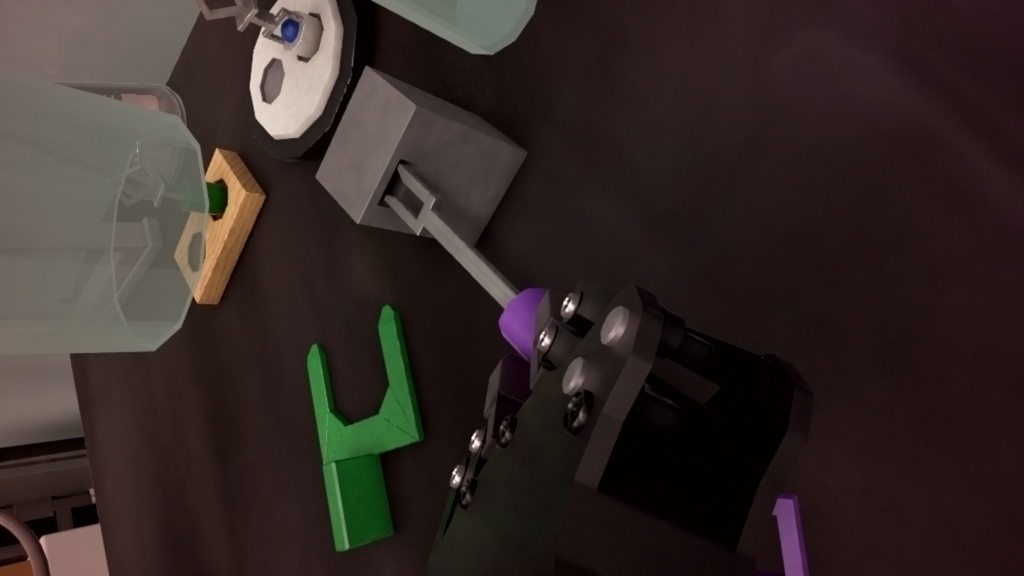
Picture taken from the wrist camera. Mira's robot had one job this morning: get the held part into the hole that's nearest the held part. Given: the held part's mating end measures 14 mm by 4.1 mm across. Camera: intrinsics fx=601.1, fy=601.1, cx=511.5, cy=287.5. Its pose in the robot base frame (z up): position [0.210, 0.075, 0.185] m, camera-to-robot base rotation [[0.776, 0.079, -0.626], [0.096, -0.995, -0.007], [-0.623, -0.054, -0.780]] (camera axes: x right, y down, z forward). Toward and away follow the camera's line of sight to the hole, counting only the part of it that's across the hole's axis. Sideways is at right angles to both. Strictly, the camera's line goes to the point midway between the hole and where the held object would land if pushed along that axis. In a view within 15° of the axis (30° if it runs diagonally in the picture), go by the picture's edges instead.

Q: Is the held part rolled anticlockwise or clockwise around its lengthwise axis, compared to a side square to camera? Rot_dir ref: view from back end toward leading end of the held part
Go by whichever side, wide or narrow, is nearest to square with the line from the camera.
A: anticlockwise
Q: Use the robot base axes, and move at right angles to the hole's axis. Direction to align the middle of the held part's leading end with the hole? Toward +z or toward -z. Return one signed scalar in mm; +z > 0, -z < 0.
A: -1.6
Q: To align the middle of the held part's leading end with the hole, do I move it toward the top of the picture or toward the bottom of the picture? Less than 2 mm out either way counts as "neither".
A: neither
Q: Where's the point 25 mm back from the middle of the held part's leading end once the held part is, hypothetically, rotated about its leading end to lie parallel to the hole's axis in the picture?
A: (436, 221)
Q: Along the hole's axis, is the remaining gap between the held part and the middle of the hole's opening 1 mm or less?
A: yes
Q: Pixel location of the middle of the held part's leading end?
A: (396, 182)
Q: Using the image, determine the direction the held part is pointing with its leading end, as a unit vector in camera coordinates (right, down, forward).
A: [-0.61, -0.60, 0.52]
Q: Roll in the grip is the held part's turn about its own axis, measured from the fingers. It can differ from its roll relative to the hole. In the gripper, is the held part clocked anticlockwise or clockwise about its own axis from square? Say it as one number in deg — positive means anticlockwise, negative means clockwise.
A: 2
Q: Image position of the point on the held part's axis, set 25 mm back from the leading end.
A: (436, 222)
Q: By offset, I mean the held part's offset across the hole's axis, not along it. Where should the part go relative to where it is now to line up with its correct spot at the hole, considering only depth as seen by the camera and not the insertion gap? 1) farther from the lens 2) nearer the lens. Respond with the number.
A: 1
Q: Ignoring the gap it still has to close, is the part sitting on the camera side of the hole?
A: Yes
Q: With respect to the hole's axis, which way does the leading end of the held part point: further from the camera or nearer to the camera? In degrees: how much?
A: 1° nearer
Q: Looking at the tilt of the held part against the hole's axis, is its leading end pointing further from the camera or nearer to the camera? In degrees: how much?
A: 1° nearer
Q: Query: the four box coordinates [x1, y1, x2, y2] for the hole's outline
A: [376, 158, 418, 209]
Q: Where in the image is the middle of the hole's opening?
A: (397, 184)
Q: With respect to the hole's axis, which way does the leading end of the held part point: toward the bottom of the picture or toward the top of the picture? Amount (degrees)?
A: 1° up
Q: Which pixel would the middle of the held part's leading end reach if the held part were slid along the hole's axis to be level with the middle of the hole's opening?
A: (394, 181)
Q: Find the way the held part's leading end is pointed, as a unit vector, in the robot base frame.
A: [-0.85, 0.53, 0.00]
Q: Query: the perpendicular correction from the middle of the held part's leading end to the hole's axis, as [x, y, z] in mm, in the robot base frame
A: [-0.5, -0.8, -1.6]
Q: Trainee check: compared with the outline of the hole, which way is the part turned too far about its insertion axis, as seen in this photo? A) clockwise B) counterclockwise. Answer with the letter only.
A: B
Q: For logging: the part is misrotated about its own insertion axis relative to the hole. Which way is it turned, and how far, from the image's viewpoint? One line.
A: counterclockwise 5 degrees
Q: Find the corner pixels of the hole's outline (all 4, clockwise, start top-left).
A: (400, 158), (418, 164), (395, 209), (376, 205)
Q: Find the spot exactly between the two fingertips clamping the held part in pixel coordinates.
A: (548, 338)
